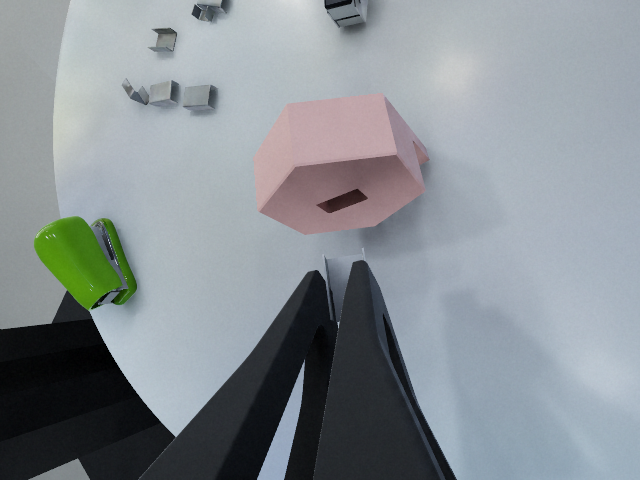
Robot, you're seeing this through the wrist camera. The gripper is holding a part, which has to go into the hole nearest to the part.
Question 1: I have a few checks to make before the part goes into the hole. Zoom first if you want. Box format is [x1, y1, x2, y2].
[260, 120, 410, 270]
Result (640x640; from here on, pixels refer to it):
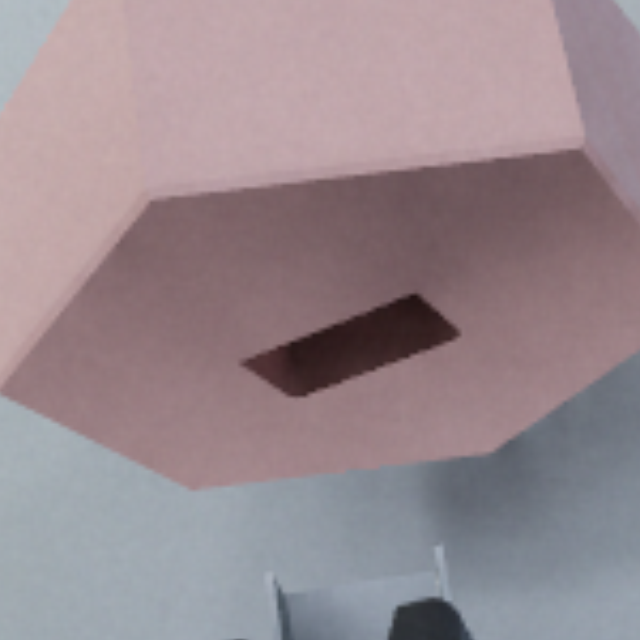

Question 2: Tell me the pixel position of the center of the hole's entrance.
[351, 349]

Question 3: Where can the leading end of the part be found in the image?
[357, 572]

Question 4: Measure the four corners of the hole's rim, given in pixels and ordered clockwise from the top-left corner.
[237, 362], [415, 292], [465, 335], [294, 400]

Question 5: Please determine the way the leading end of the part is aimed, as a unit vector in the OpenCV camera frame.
[-0.12, -0.93, 0.35]

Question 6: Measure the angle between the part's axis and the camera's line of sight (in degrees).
72 deg

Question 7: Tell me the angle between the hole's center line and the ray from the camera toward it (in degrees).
63 deg

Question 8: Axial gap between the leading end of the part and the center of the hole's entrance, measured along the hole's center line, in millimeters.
20.2 mm

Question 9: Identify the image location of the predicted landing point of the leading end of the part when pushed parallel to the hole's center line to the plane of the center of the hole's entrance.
[316, 323]

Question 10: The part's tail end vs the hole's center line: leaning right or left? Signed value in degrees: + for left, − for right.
1

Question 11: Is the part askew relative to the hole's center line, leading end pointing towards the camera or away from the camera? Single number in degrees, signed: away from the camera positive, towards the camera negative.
-1

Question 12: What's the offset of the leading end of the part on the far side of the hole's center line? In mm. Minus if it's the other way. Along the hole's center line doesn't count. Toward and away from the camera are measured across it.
-5.2

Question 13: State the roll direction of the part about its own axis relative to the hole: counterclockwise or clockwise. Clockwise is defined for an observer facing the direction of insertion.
Clockwise
